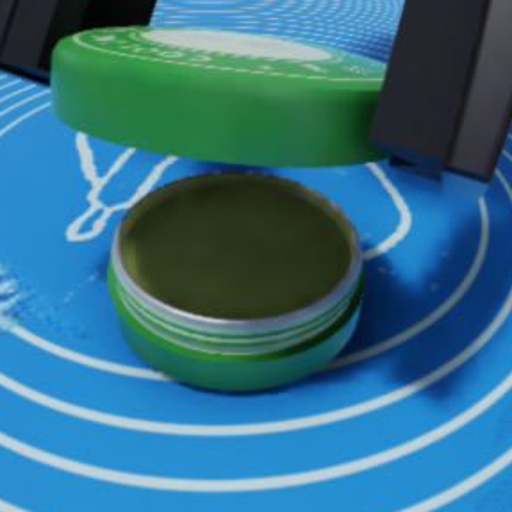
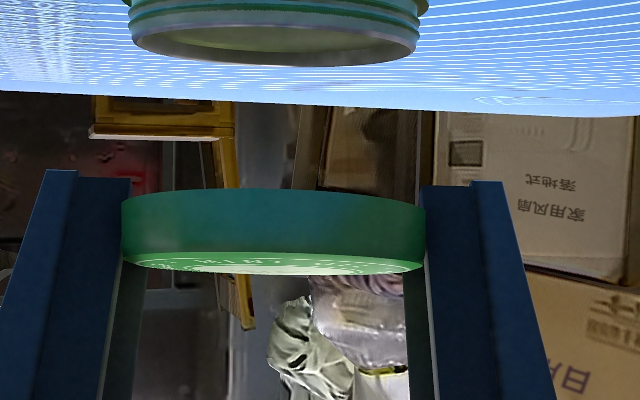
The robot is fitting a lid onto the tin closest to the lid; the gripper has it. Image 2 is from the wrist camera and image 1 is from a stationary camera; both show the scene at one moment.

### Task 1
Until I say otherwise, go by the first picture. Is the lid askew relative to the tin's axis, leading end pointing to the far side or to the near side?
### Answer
Near side

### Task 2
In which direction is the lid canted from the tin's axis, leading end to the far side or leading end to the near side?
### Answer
Near side

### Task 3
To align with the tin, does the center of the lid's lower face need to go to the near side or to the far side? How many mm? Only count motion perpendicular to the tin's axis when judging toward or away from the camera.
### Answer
Far side, 4 mm

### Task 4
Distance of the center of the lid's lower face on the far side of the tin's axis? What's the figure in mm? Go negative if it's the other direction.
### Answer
-4

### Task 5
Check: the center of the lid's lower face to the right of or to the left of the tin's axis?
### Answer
Left

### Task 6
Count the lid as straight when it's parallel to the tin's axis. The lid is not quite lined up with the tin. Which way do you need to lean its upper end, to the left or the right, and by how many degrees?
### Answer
To the left, 5°

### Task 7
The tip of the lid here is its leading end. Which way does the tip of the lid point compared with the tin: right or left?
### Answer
Left
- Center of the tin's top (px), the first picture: (237, 233)
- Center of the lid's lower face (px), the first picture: (228, 108)
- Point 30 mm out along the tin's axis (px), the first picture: (243, 56)
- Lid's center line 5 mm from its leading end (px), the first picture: (233, 71)
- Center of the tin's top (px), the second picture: (275, 50)
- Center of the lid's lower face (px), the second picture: (275, 212)
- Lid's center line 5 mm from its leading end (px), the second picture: (274, 244)
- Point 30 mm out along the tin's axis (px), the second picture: (271, 254)
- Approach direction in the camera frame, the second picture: [0.02, -1.00, -0.06]
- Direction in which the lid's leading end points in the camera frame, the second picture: [0.02, -0.99, 0.15]
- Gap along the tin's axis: 24 mm
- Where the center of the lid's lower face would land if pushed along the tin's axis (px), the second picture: (278, 55)
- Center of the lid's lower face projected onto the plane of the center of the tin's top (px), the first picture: (226, 250)

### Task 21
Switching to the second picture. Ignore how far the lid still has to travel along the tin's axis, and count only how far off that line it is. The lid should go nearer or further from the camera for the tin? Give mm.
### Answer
Nearer, 5 mm.
